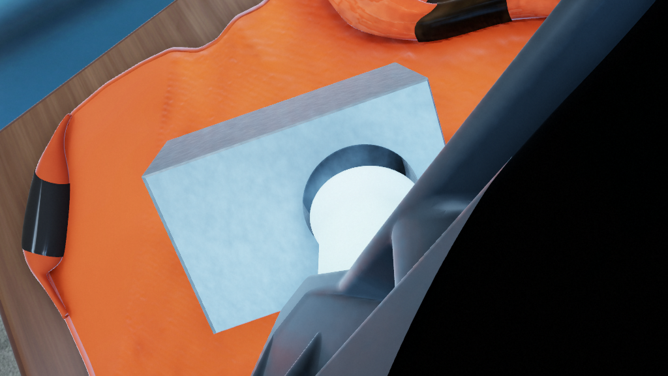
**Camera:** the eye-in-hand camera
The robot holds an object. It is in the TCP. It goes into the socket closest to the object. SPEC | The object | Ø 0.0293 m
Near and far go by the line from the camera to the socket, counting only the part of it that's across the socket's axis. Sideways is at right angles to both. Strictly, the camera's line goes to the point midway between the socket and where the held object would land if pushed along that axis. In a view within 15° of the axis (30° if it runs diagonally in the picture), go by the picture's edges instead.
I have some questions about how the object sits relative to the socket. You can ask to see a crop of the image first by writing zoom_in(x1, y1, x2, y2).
zoom_in(250, 70, 480, 300)
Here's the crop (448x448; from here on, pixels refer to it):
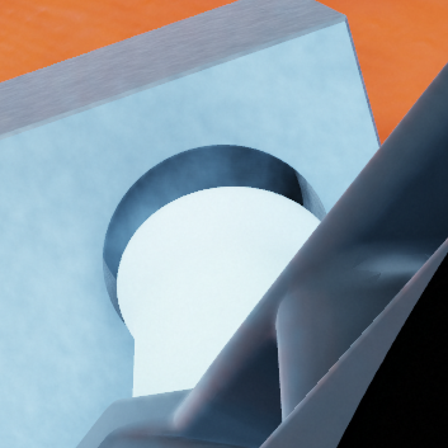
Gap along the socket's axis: 7.8 mm
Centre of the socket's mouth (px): [218, 258]
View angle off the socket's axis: 21°
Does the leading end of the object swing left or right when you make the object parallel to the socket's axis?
Left
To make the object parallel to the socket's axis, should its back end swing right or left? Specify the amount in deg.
11° right
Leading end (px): [230, 282]
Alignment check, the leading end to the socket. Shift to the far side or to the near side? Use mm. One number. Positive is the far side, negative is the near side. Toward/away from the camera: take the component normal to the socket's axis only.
-0.7
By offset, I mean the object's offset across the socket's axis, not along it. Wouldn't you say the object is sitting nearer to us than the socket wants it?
No
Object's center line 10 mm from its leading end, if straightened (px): [243, 310]
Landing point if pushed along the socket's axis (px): [220, 262]
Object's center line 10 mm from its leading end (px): [234, 327]
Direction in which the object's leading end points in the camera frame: [0.00, -0.52, 0.86]
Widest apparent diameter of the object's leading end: 225 px
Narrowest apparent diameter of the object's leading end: 186 px
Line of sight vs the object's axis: 34°
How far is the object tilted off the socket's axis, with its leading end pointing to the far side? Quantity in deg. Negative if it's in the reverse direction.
-10
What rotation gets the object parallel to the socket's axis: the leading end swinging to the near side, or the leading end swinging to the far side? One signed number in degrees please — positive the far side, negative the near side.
10
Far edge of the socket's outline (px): [263, 353]
